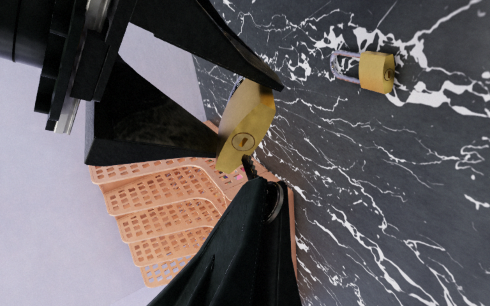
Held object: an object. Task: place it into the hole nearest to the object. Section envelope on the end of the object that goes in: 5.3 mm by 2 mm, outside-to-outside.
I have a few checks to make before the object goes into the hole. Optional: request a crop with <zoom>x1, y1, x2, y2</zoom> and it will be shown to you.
<zoom>190, 100, 290, 200</zoom>
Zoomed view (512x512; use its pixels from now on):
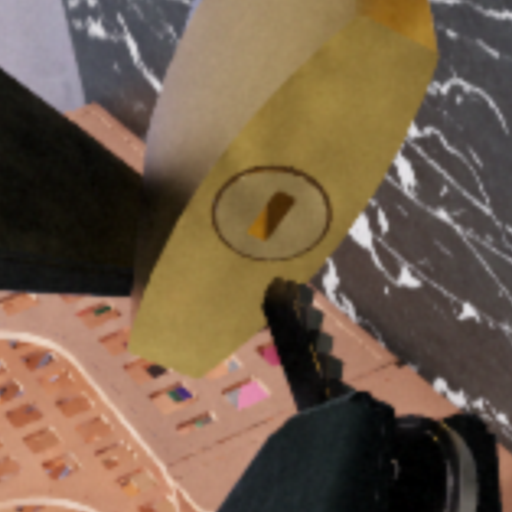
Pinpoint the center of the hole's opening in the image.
(271, 216)
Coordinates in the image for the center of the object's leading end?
(276, 285)
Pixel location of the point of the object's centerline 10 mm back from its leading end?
(301, 351)
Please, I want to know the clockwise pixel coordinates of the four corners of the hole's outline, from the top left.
(276, 188), (297, 198), (266, 242), (246, 233)
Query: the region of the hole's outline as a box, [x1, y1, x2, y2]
[246, 188, 297, 242]
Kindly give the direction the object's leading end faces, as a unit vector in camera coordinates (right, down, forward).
[-0.22, -0.56, 0.80]
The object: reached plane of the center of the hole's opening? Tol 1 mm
no
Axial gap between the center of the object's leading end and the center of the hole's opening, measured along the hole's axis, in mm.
11.3 mm
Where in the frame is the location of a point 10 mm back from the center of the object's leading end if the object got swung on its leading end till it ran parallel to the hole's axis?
(279, 358)
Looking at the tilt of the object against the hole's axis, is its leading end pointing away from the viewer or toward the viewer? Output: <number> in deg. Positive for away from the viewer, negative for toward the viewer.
4
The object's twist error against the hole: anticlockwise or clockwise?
The twist error is clockwise.
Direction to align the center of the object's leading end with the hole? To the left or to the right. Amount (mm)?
0.3 mm left
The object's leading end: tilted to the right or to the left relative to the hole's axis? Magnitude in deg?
12 deg left
